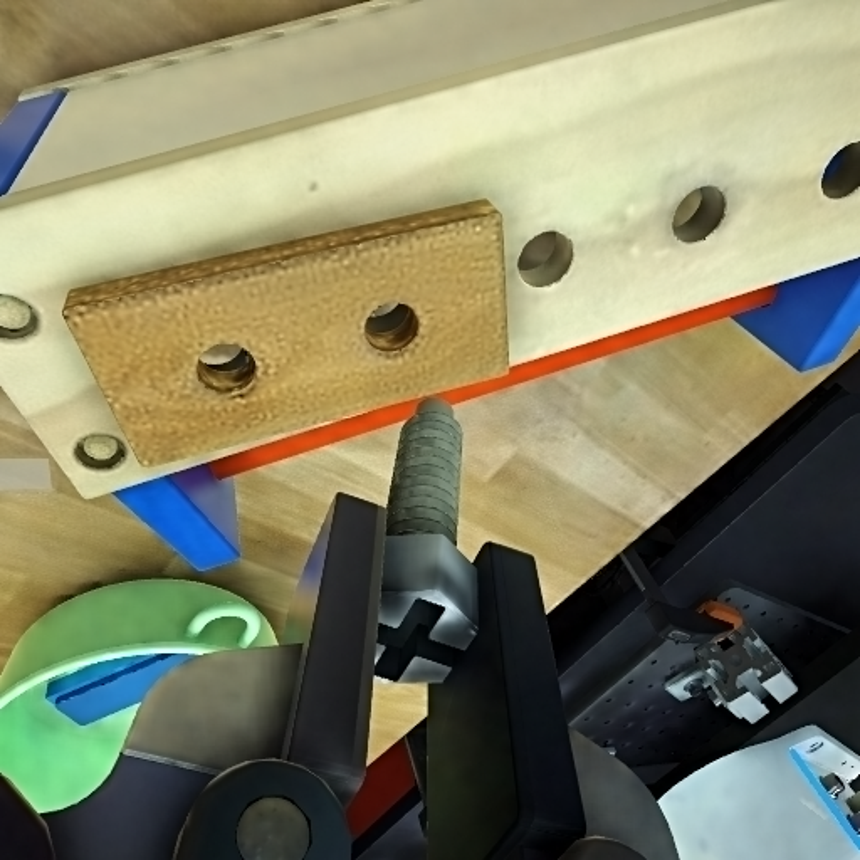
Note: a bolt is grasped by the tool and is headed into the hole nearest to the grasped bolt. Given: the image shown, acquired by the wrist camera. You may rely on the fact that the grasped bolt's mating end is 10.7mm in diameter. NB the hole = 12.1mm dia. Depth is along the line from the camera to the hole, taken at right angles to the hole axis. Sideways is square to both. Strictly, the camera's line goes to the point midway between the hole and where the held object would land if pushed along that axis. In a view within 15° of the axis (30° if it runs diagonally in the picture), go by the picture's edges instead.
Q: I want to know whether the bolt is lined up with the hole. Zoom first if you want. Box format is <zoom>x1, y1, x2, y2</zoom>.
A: <zoom>160, 220, 570, 630</zoom>
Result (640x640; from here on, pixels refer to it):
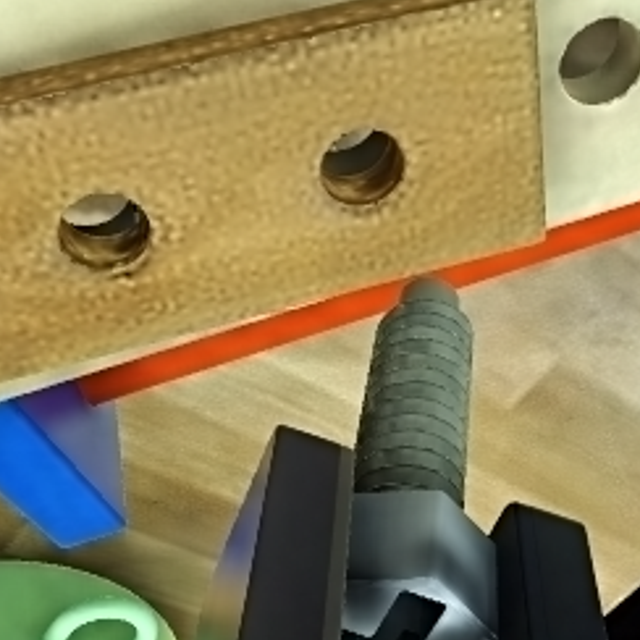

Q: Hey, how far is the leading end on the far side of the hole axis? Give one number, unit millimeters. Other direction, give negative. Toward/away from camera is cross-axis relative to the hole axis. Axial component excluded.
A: 0

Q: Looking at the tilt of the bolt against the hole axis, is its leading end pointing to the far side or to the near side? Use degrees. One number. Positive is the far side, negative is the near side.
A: 10

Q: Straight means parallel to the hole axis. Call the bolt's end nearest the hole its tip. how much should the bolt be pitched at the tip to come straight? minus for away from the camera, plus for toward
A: +10°

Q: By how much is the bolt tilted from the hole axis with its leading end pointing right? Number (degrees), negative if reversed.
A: 17

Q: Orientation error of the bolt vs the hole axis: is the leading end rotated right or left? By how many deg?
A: 17° right
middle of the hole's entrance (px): [363, 169]
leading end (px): [429, 300]
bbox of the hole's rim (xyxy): [320, 130, 404, 207]
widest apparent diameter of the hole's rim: 86 px
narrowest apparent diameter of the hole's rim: 74 px
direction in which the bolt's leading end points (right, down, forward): [0.07, -0.57, 0.82]
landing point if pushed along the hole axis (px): [365, 166]
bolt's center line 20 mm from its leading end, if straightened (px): [481, 411]
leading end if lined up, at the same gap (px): [426, 304]
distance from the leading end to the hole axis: 1 mm
